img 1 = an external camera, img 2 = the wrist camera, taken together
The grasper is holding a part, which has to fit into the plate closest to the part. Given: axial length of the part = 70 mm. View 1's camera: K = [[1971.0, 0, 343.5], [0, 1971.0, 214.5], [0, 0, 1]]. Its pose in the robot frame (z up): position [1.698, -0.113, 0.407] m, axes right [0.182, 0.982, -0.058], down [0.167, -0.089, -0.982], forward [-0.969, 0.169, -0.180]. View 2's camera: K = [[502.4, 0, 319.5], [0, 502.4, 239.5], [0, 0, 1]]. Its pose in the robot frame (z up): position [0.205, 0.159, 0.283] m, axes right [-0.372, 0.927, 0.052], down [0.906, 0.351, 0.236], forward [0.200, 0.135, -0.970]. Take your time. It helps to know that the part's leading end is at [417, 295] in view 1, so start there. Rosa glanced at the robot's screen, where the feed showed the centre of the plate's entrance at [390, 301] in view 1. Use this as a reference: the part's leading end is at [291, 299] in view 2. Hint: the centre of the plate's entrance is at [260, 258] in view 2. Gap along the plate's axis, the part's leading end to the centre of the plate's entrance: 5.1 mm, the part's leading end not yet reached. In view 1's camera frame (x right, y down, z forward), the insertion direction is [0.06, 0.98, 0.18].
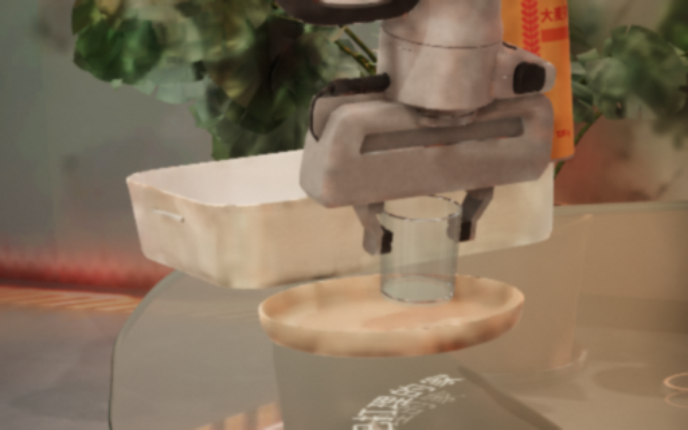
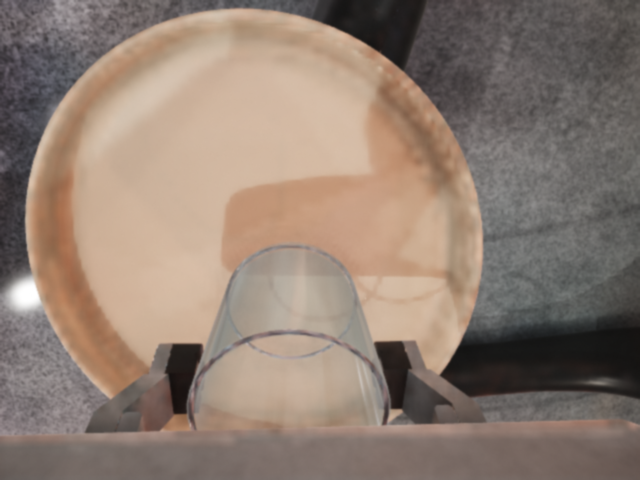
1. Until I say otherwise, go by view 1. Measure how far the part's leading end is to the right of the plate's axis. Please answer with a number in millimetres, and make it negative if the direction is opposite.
20.5

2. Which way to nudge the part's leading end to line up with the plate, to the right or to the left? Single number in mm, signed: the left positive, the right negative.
20.5
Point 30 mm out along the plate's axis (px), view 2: [254, 280]
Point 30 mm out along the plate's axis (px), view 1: [388, 262]

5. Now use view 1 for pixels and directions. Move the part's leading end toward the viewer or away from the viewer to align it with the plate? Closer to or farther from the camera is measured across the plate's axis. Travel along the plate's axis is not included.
Away

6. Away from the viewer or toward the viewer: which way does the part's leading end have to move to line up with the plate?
Away

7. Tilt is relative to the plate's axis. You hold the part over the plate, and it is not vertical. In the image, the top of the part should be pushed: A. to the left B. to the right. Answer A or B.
A

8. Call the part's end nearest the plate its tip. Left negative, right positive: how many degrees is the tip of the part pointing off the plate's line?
-5°
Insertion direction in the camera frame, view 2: [-0.05, -0.24, 0.97]
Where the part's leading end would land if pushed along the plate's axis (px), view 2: [291, 295]
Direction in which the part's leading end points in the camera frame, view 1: [-0.03, 0.95, 0.32]
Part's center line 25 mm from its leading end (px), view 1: [418, 263]
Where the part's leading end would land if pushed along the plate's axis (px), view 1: [417, 301]
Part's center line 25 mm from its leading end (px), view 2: [291, 331]

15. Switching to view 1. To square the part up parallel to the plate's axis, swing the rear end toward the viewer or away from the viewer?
Away

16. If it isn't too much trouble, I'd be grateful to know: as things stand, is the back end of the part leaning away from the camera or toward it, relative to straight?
Toward

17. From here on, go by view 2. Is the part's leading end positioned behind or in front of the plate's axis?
Behind
